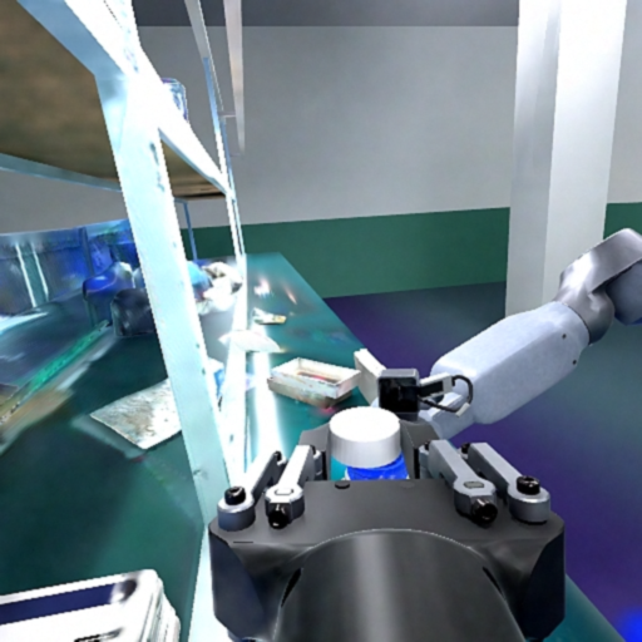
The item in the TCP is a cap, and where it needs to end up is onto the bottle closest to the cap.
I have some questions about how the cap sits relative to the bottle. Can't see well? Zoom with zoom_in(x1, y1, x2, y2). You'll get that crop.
zoom_in(280, 390, 430, 540)
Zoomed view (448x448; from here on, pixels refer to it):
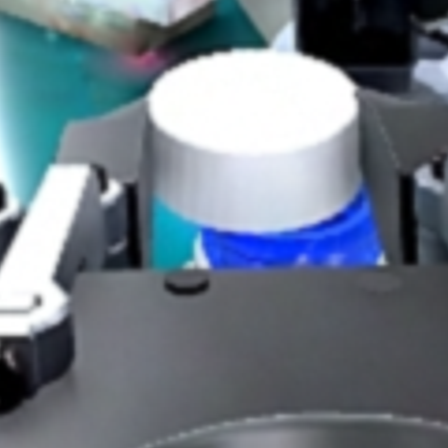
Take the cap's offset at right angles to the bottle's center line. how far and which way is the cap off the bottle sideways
5.8 mm left
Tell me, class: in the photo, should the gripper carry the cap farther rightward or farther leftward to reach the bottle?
It should carry it farther rightward.
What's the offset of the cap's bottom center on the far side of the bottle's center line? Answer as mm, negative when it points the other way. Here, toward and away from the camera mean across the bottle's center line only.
-1.8
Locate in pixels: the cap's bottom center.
(255, 174)
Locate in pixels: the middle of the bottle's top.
(290, 190)
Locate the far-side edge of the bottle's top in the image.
(287, 145)
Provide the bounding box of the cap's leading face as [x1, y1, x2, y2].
[150, 122, 363, 234]
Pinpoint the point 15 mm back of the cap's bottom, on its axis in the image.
(252, 95)
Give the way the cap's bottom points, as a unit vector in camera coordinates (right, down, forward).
[0.06, 0.97, 0.23]
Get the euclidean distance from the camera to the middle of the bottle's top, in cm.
23.7 cm
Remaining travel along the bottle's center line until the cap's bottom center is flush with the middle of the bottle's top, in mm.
4.2 mm
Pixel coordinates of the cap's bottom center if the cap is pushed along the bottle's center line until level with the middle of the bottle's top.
(256, 195)
